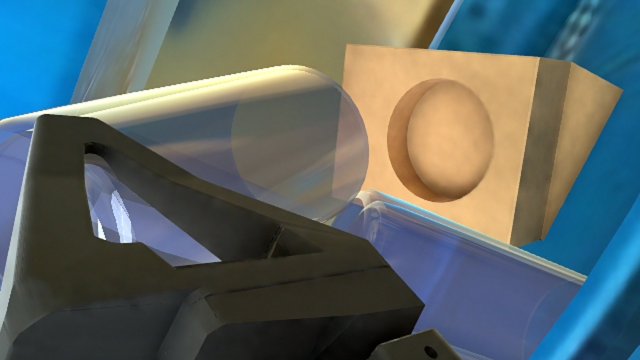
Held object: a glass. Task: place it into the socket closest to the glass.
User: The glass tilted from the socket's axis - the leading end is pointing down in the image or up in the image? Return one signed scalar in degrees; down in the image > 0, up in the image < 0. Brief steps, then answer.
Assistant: Leading end at [295, 146]
50 mm back along its center line: [227, 172]
If it were straight, that would be at [197, 152]
The difference has a component of 21.9 px down in the image
At about 2.76 px/mm, that's 21.9 / 2.76 = 7.9 mm
Its tail end leans asin(7.9 / 50) = 9° that way, so its leading end points up in the image
Answer: -9
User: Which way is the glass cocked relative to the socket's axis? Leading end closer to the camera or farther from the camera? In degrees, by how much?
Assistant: farther, 16 deg
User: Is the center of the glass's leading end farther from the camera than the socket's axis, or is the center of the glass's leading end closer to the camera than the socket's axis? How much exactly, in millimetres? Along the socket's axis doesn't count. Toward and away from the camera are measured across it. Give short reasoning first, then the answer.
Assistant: Leading end at [295, 146], socket at [436, 140]
Gap along the axis ≈ 130.0 mm
Pushed straight in, it lands at [455, 136]
Its miss has a component of 19.4 px closer to the camera
Scale that way ≈ 1.46 px/mm
Offset = 19.4 / 1.46 = 13.3 mm
Answer: closer, 13.3 mm
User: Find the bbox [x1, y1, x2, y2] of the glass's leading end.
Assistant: [228, 64, 370, 222]
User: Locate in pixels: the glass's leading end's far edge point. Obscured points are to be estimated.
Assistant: [230, 154]
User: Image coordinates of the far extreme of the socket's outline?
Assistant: [387, 144]
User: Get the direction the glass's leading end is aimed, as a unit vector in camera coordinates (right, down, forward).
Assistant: [0.45, -0.24, 0.86]
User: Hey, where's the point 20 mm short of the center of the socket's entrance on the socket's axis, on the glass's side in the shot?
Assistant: [417, 142]
